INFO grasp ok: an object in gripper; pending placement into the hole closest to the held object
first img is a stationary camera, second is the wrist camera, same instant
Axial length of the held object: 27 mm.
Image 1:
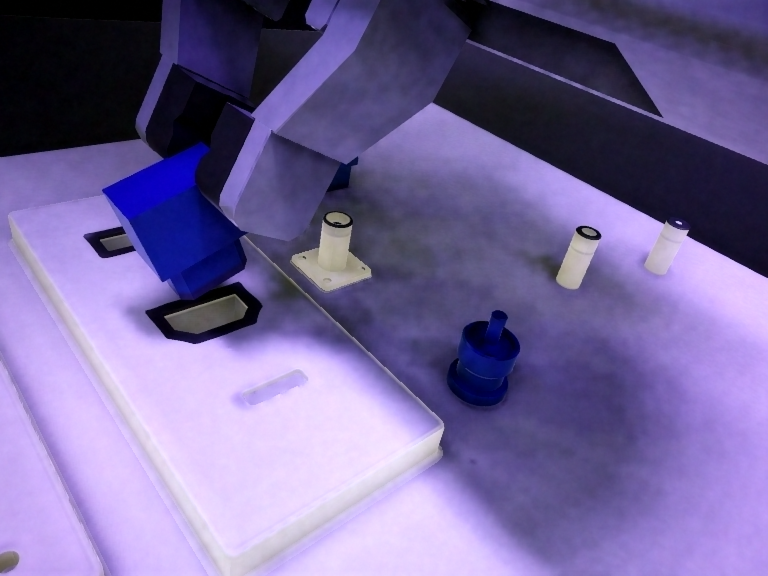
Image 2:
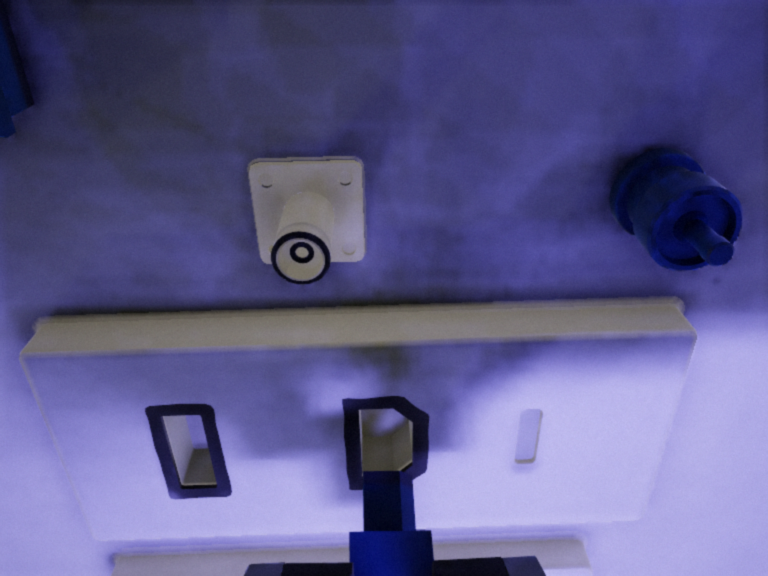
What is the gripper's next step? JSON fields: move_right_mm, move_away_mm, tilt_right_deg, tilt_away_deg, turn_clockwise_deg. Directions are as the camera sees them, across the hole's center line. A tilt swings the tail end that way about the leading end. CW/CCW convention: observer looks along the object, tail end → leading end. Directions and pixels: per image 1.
{"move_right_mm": -0.2, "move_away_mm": -0.1, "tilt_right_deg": 17, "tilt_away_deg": 9, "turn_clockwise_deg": 0}
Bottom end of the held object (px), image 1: [210, 275]
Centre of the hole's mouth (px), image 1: [210, 313]
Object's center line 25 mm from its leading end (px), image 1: [170, 184]
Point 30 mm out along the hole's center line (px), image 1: [209, 198]
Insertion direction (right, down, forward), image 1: [-0.17, 0.80, 0.58]
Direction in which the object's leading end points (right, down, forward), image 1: [0.09, 0.66, 0.74]
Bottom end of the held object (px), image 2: [388, 490]
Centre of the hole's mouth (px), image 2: [386, 445]
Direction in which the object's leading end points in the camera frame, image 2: [-0.03, -0.77, 0.64]
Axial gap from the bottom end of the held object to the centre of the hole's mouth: 11 mm
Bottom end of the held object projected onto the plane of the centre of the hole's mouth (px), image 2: [386, 444]
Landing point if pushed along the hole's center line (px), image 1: [210, 313]
